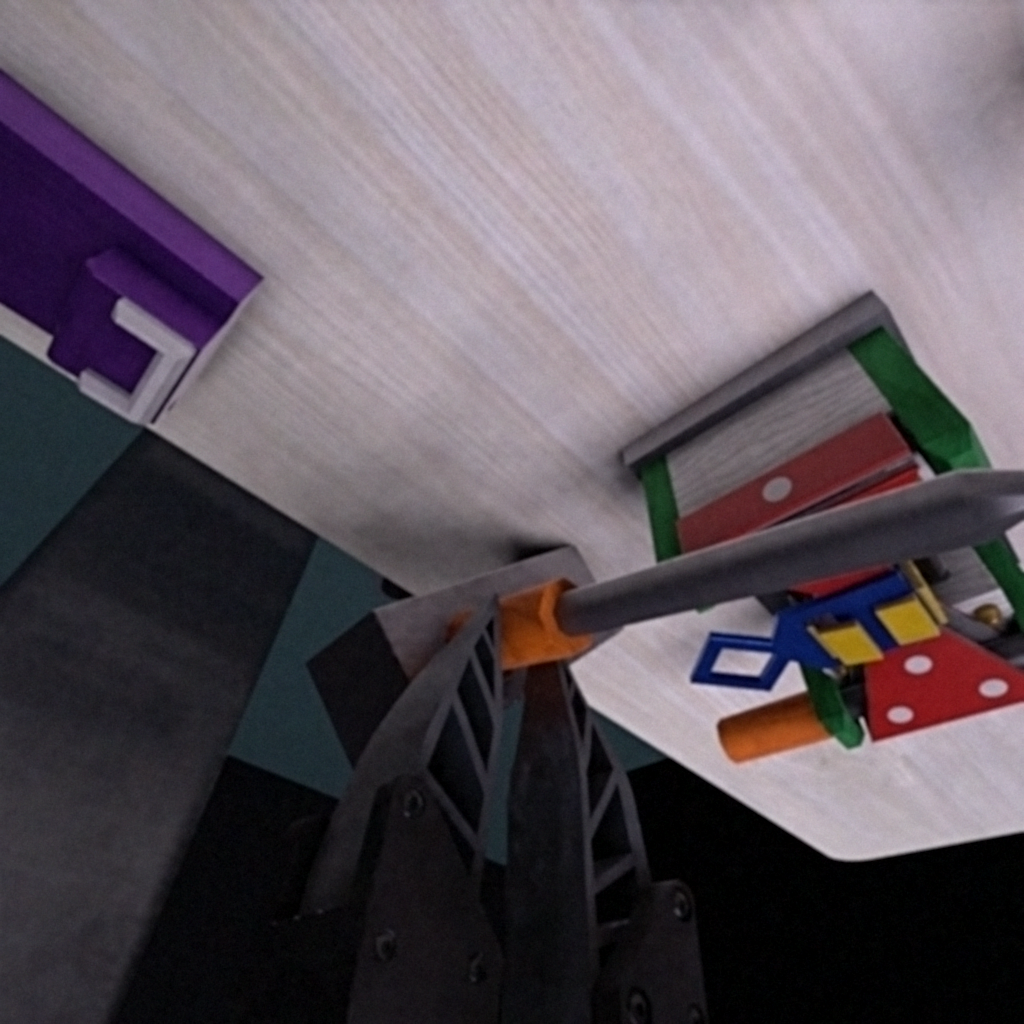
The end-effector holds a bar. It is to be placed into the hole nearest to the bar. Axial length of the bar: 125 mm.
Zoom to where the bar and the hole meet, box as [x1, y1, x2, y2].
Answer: [330, 420, 670, 760]
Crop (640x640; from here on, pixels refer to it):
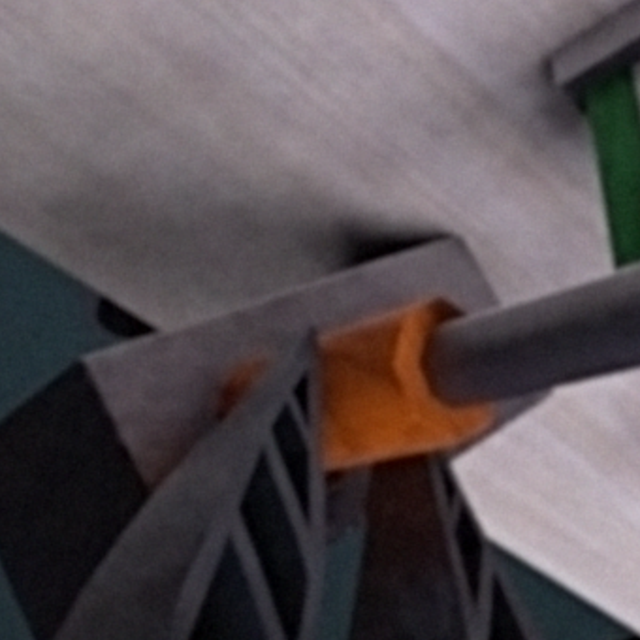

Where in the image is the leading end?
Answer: [266, 417]

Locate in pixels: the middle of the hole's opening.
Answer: [301, 436]

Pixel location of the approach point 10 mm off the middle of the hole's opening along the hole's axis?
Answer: [344, 410]

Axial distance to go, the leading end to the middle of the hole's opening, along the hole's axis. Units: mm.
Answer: 3.9 mm

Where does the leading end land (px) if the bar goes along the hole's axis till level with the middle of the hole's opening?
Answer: [250, 427]

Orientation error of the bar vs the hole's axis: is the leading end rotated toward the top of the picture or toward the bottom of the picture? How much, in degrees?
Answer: up, 10°

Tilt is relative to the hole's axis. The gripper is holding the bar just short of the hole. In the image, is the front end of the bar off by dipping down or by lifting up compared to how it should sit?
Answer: up

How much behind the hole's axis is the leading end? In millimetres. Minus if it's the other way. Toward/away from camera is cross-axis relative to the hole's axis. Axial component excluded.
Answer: -9.1

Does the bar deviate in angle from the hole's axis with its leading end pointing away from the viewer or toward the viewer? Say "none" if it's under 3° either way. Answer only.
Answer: away

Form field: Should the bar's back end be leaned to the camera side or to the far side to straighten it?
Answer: The back end should be leaned 12° to the far side.
